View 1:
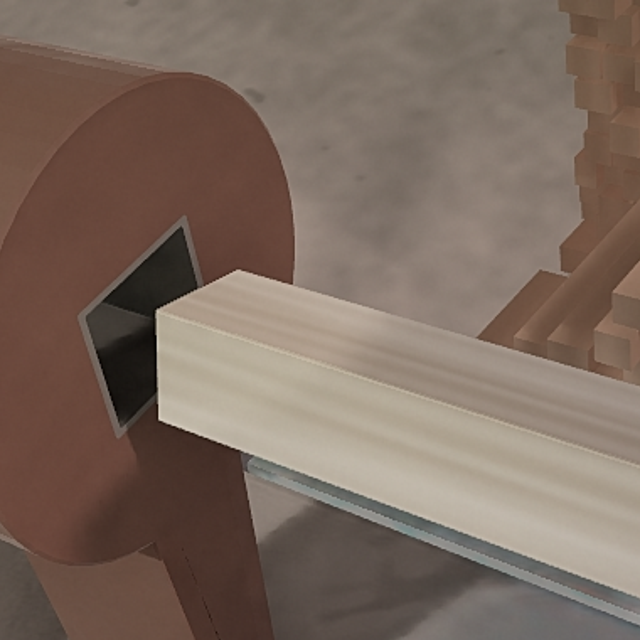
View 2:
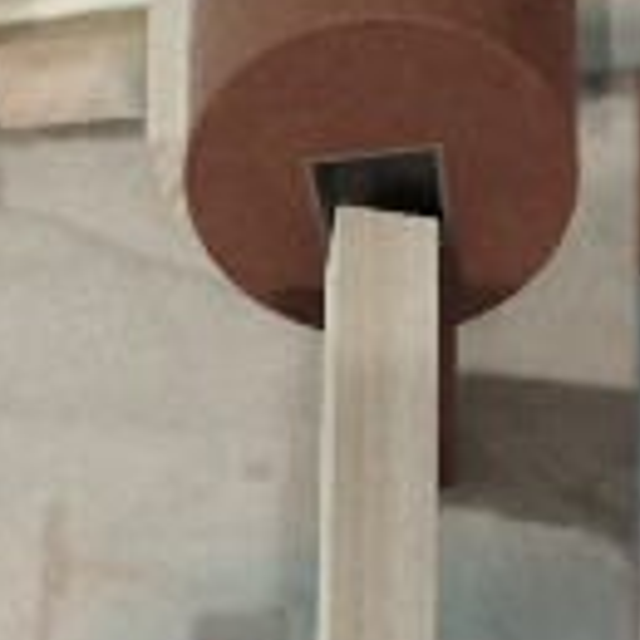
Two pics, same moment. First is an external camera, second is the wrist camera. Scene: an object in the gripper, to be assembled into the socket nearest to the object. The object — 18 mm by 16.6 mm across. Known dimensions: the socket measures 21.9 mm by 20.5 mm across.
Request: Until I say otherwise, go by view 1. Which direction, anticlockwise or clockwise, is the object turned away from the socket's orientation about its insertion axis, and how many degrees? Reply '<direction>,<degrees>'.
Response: clockwise,18
